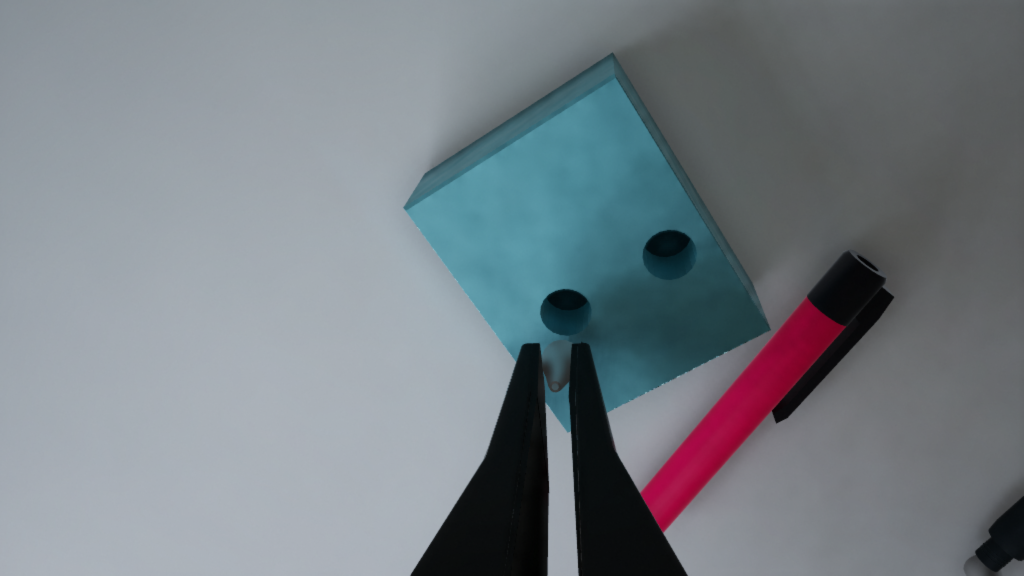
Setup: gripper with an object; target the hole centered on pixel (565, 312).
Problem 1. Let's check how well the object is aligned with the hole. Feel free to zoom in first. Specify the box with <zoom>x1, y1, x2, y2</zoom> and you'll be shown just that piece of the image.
<zoom>450, 260, 660, 470</zoom>
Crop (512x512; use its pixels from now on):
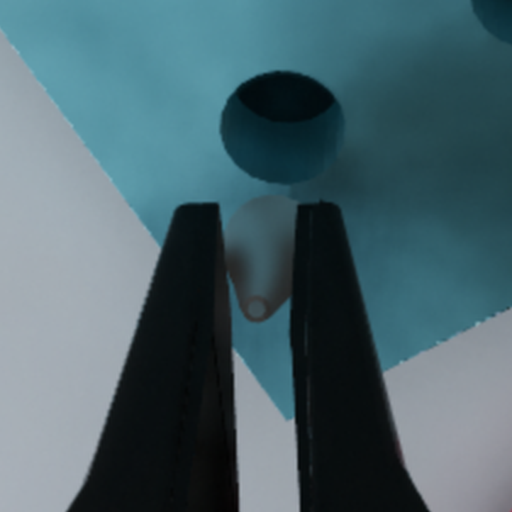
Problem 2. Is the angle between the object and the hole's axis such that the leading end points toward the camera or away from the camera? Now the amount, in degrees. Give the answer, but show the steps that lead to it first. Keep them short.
If it were straight, the object would be seen about 29° from end-on
It's seen about 14° from end-on
Its tail end leans 29 - 14 = 15° toward the camera, so its leading end points away from the camera
Answer: Away, 15°
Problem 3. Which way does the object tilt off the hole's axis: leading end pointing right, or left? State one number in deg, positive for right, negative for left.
3
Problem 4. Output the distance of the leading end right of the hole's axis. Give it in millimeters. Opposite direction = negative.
0.0
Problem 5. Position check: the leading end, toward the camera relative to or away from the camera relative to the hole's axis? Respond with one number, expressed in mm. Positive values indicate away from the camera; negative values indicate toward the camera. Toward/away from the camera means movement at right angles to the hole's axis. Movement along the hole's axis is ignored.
8.0
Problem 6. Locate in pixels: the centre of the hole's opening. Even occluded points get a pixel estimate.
(282, 128)
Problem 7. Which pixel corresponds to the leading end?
(272, 243)
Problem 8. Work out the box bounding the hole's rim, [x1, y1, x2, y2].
[220, 71, 345, 183]
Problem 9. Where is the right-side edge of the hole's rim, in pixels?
(345, 133)
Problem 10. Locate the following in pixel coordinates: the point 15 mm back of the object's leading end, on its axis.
(259, 292)
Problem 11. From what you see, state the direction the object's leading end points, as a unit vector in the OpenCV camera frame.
[0.12, -0.16, 0.98]
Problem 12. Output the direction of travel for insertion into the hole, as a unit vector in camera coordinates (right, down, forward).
[0.09, -0.40, 0.91]
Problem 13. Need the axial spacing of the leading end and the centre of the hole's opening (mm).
4.2 mm
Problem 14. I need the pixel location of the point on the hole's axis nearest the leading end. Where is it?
(280, 151)
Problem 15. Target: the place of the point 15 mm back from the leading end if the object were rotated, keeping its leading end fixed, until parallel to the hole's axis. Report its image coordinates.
(264, 342)
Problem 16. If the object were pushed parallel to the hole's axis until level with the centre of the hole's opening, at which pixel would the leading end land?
(275, 217)
